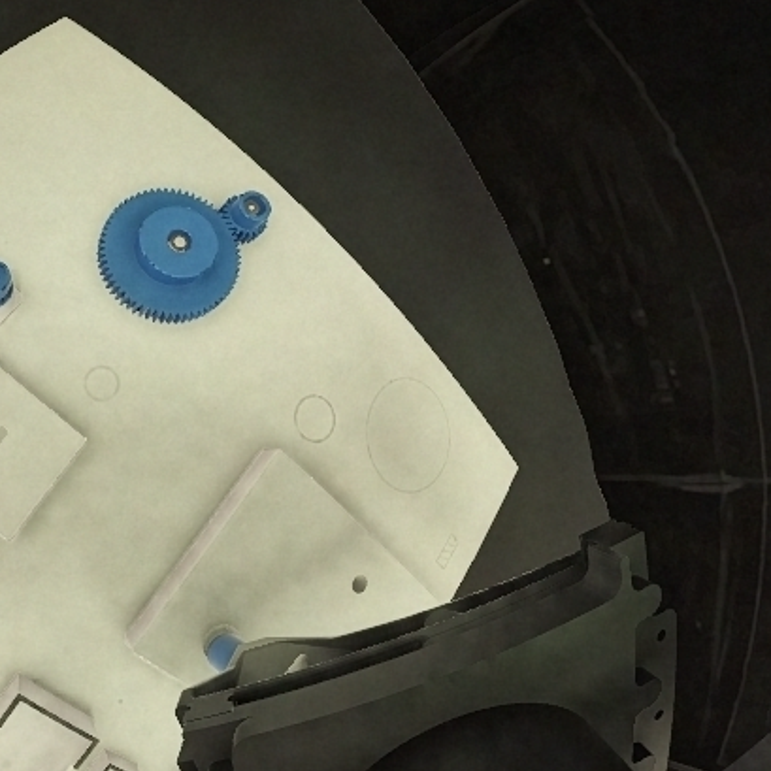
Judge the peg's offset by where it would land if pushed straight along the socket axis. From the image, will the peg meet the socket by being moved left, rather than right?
No
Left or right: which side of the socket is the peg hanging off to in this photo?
left
